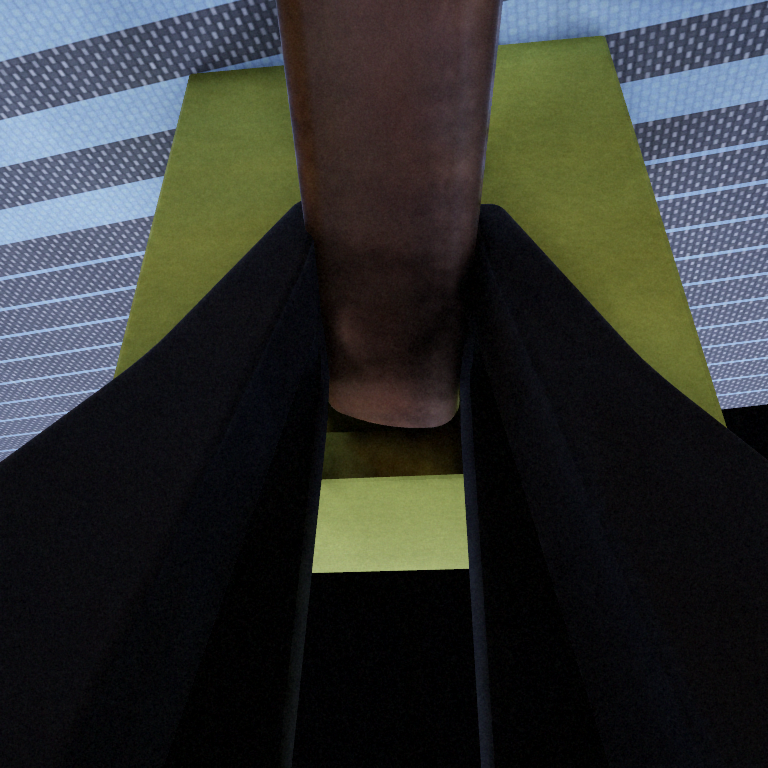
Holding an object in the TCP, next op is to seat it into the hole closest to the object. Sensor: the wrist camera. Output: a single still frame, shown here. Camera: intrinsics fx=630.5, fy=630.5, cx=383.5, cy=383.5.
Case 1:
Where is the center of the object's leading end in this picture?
x=393, y=397
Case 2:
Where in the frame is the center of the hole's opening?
x=376, y=376
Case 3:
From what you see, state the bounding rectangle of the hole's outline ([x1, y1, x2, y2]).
[292, 322, 461, 435]
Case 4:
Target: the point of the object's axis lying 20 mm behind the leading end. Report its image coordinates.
x=392, y=292
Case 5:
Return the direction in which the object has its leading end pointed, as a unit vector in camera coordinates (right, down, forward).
[0.02, 0.59, 0.81]
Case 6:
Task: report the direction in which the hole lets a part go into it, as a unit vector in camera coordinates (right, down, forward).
[0.10, 0.51, 0.86]
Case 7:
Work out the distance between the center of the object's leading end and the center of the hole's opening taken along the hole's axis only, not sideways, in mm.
0.8
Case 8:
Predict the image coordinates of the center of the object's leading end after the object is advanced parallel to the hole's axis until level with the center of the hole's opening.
x=393, y=399
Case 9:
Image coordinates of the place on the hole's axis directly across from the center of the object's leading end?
x=375, y=373
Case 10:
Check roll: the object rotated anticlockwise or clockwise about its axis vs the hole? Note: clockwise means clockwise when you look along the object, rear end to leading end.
Clockwise
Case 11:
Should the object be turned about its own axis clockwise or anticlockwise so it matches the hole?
Anticlockwise
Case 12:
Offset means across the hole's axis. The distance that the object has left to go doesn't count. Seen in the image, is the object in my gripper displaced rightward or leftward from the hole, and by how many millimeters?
Rightward, 1.7 mm
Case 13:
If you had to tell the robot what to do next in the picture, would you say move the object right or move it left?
I'd say move it left.
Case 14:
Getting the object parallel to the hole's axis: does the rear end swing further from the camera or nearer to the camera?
Nearer
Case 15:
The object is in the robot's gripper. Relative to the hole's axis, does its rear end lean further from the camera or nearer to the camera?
Further
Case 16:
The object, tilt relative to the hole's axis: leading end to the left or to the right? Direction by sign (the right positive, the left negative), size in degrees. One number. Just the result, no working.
-5
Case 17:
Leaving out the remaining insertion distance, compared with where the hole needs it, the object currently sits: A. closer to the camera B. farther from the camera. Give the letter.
A
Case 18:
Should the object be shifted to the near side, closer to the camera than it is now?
No
